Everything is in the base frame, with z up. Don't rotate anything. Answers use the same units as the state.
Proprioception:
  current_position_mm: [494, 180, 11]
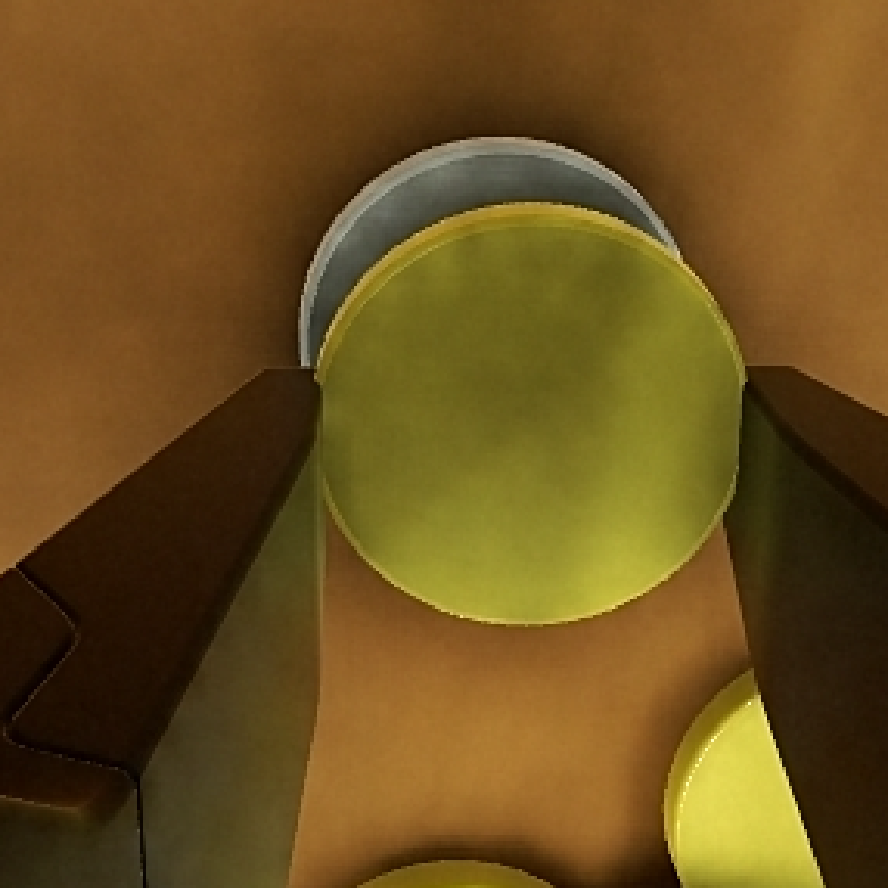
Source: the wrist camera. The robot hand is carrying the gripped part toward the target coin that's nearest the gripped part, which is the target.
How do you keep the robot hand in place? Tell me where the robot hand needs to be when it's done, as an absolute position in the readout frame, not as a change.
[494, 180, 11]
